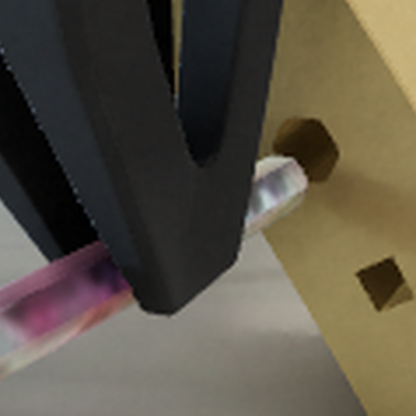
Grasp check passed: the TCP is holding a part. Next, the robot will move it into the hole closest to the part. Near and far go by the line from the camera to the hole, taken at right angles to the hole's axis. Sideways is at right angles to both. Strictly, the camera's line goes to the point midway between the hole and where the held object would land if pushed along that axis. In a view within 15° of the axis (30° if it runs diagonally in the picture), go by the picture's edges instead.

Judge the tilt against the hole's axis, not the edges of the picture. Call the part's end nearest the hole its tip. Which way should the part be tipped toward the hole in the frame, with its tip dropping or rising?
rising
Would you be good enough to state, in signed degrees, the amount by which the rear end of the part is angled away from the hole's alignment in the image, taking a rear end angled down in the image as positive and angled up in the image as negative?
-6°
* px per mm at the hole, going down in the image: 7.7
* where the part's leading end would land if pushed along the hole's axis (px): (295, 173)
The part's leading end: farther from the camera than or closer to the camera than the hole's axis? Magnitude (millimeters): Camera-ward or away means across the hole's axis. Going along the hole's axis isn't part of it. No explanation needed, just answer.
3.5 mm farther
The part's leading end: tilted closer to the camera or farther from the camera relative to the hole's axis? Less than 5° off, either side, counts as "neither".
neither
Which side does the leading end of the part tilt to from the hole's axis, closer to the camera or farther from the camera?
farther
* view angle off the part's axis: 33°
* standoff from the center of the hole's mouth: 3.0 mm
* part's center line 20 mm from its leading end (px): (202, 226)
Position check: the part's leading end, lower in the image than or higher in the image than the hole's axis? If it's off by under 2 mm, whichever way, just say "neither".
neither
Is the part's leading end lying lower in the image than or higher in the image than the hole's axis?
lower
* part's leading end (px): (285, 181)
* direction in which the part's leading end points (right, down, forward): [0.73, -0.27, 0.63]
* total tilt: 7°
